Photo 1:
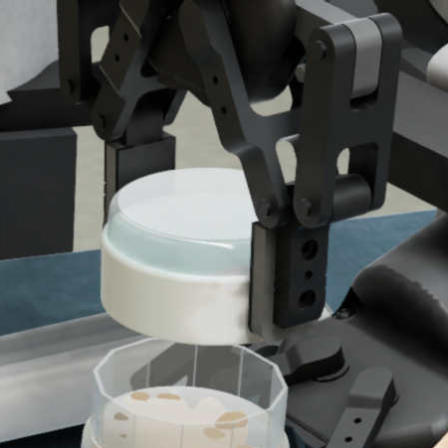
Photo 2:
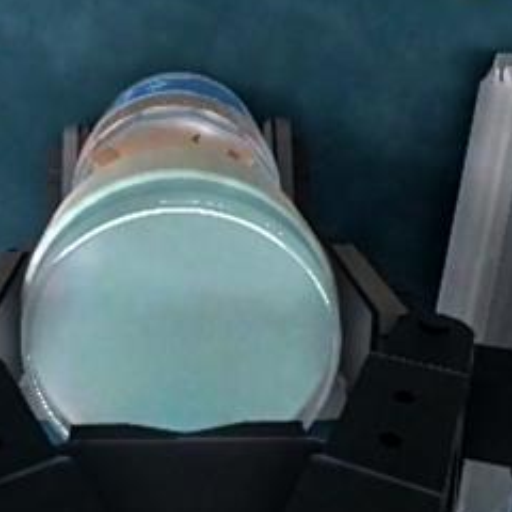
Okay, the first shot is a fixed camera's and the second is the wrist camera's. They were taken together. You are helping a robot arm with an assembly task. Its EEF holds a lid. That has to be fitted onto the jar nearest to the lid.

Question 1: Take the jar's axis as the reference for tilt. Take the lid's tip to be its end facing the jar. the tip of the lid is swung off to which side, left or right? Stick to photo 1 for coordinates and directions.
right

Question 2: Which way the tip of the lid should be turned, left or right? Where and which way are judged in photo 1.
It should be turned to the left.

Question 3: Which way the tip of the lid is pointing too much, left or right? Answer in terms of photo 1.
It points too much to the right.

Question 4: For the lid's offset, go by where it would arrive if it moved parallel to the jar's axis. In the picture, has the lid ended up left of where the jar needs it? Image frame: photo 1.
No

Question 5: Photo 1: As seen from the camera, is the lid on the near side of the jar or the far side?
far

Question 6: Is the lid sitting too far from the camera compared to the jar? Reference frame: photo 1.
Yes

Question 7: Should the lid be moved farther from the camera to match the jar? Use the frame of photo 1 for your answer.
No
